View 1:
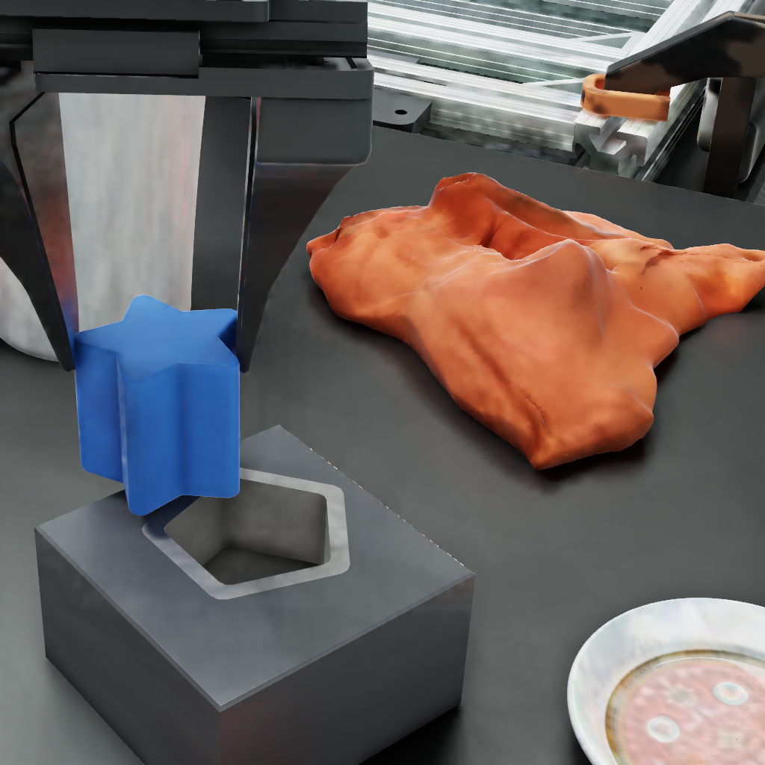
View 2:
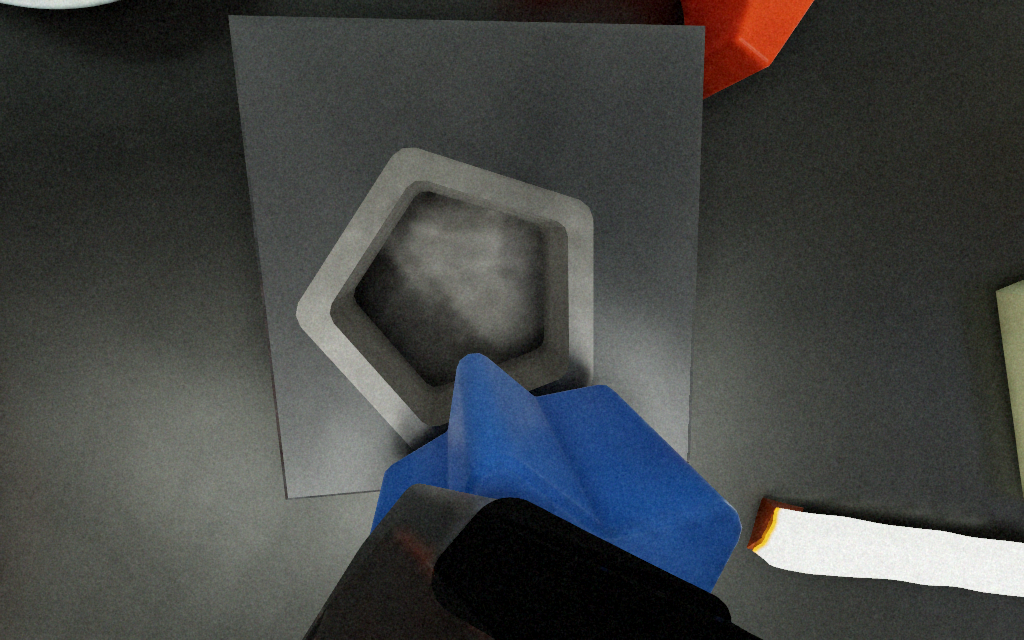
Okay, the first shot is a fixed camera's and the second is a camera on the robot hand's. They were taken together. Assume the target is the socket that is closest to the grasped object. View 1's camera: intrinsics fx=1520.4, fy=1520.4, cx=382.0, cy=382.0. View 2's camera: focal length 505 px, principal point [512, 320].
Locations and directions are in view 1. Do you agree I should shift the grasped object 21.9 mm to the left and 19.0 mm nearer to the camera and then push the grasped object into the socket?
Not yet. That move goes the wrong way. Shift the grasped object 21.9 mm to the right and 19.0 mm nearer to the camera. Then push it straight in.
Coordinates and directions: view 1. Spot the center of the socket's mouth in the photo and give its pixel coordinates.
[254, 528]
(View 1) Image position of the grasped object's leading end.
[168, 466]
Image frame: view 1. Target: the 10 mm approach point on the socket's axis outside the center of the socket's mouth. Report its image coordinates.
[254, 497]
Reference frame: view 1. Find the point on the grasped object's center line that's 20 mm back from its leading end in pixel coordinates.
[165, 402]
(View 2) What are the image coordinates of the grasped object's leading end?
[512, 466]
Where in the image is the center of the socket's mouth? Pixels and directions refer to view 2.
[463, 306]
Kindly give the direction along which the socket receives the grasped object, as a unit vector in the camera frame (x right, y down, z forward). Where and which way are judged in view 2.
[-0.13, -0.17, 0.98]
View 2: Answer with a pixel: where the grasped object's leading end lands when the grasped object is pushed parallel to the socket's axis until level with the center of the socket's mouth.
[508, 452]
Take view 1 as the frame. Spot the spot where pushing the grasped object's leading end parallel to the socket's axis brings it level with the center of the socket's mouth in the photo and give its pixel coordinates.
[168, 484]
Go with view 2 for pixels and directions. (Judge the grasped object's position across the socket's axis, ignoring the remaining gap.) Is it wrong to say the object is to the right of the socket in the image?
No
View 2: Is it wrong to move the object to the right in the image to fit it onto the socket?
Yes
